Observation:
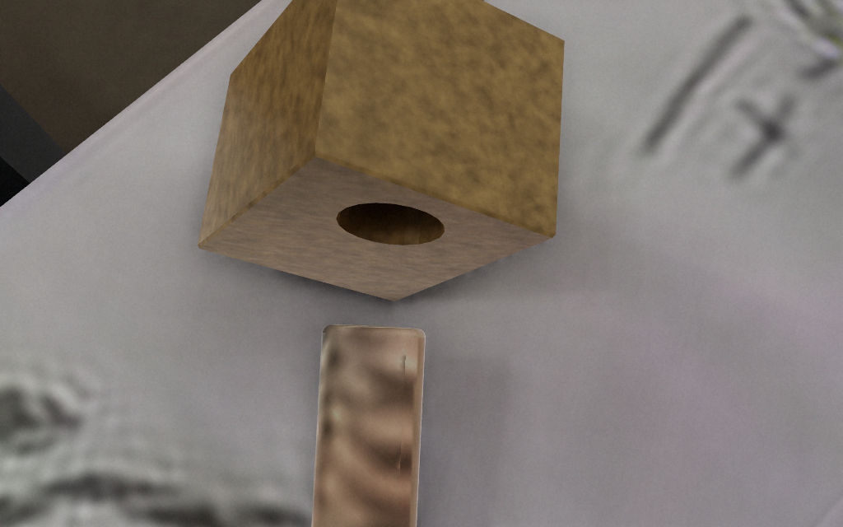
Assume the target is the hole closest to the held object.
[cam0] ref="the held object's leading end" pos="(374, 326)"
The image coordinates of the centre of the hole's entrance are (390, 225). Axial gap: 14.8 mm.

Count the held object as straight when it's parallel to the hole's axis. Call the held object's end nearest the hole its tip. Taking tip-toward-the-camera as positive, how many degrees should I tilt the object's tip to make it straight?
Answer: -16 degrees
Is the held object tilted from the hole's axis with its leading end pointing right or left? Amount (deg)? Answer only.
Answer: Left, 4°
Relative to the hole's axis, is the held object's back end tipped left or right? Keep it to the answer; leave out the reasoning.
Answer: Right
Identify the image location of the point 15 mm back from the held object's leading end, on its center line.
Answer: (368, 440)
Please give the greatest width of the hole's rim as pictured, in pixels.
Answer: 108 px
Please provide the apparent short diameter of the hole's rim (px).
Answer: 40 px
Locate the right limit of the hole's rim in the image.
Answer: (444, 231)
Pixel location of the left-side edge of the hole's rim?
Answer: (336, 218)
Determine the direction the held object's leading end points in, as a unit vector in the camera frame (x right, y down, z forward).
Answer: [0.05, -1.00, 0.06]
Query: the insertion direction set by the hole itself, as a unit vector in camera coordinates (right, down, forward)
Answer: [0.09, -0.94, 0.33]
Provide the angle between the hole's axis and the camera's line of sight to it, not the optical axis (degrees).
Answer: 68°
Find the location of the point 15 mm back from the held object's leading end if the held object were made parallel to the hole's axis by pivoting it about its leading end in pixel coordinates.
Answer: (361, 440)
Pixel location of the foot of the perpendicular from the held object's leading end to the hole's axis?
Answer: (378, 327)
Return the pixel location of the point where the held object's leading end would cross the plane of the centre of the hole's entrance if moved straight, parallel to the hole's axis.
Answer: (386, 223)
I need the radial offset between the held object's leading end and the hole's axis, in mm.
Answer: 1 mm
